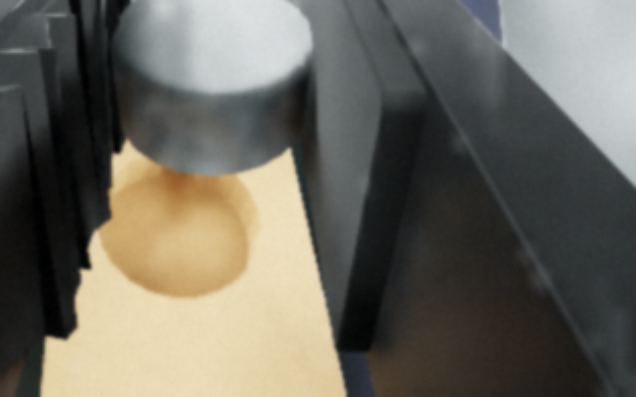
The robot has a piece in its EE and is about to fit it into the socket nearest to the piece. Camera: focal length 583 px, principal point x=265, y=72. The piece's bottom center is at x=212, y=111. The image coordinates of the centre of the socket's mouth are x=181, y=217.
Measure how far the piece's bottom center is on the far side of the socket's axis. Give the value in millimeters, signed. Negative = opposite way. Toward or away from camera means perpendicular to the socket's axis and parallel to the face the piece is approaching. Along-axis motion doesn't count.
-4.6
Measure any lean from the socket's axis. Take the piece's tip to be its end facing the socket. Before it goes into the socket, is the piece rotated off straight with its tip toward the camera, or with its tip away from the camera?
It's rotated with its tip toward the camera.
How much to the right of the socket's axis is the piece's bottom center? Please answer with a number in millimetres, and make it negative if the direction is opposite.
-0.9
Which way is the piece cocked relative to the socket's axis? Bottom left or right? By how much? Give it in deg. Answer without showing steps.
Right, 13.0 degrees
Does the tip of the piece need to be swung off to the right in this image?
No.
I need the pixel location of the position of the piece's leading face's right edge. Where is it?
x=303, y=126
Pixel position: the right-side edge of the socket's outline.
x=259, y=243
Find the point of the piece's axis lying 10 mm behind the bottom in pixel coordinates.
x=214, y=52
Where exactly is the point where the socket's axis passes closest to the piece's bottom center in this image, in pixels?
x=226, y=91
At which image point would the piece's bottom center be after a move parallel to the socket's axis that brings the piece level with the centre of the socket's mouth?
x=169, y=237
